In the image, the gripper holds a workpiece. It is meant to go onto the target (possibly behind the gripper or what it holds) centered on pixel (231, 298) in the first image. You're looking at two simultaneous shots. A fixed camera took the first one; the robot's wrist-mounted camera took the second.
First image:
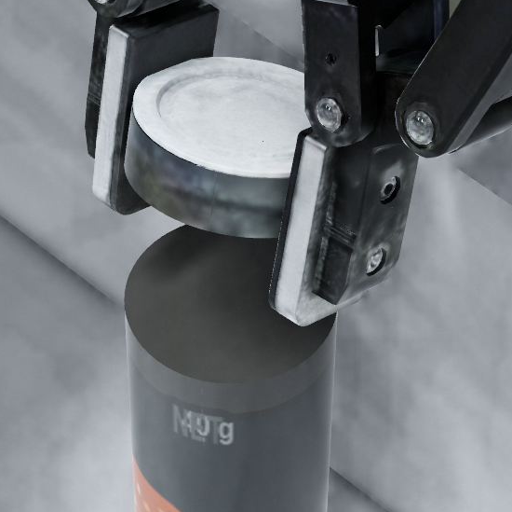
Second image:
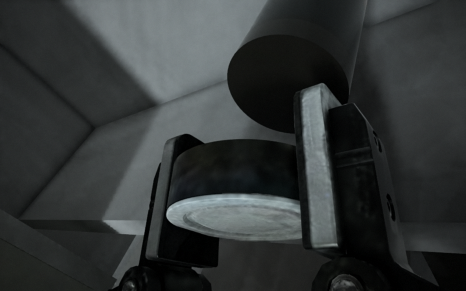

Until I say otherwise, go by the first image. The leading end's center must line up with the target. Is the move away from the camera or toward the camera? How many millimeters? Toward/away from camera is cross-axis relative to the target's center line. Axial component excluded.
0 mm

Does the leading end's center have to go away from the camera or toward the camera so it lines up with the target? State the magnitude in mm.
0 mm

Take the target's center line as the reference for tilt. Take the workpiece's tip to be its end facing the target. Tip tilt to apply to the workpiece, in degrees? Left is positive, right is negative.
-8°

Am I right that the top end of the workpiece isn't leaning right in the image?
No

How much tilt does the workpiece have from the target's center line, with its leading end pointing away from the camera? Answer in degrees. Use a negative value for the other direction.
-18

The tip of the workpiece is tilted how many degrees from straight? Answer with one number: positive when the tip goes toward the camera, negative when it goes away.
+18°
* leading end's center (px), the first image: (237, 176)
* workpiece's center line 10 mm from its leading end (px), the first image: (245, 127)
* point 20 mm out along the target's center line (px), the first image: (231, 229)
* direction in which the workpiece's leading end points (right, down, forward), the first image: [-0.13, 0.81, 0.57]
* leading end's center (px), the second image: (250, 175)
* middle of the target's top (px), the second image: (284, 90)
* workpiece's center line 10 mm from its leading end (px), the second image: (248, 212)
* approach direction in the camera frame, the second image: [0.34, -0.73, 0.59]
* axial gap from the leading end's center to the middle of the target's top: 35 mm
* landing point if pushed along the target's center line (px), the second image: (282, 92)
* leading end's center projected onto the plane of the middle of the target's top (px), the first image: (236, 299)
